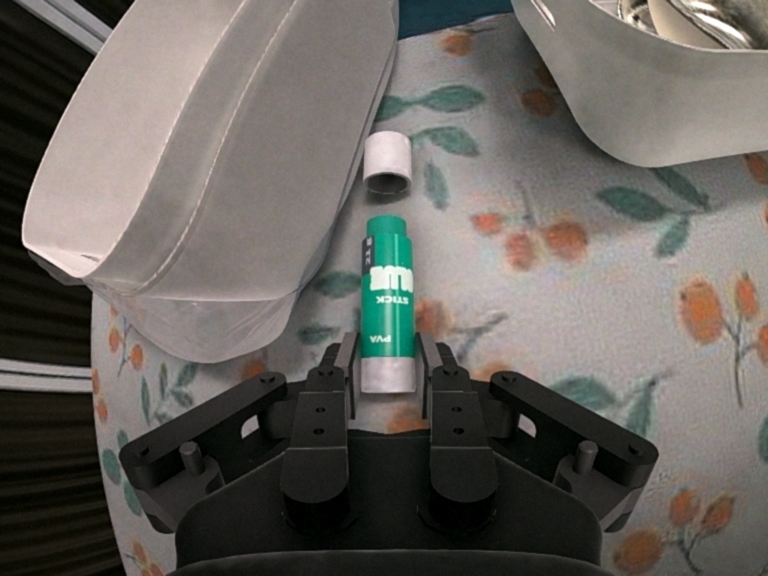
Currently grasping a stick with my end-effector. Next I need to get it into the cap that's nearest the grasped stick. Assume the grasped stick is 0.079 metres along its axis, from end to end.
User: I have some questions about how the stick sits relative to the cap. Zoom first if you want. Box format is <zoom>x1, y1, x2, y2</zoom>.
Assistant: <zoom>230, 90, 480, 340</zoom>
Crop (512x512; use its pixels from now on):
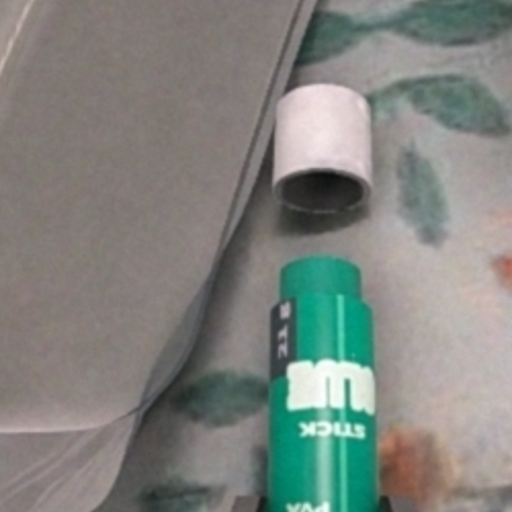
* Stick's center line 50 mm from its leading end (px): (322, 483)
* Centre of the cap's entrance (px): (322, 192)
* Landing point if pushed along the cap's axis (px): (321, 196)
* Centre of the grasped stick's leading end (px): (320, 274)
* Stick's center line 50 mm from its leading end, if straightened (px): (317, 485)
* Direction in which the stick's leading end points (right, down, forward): [-0.01, -0.96, 0.27]
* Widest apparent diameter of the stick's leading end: 81 px
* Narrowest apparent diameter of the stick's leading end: 35 px
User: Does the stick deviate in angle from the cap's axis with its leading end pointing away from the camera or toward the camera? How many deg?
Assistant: Away, 4.4°
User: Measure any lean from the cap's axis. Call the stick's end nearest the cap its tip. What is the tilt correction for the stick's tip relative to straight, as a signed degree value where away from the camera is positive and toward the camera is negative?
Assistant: -4.4°
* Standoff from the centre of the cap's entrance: 20.8 mm
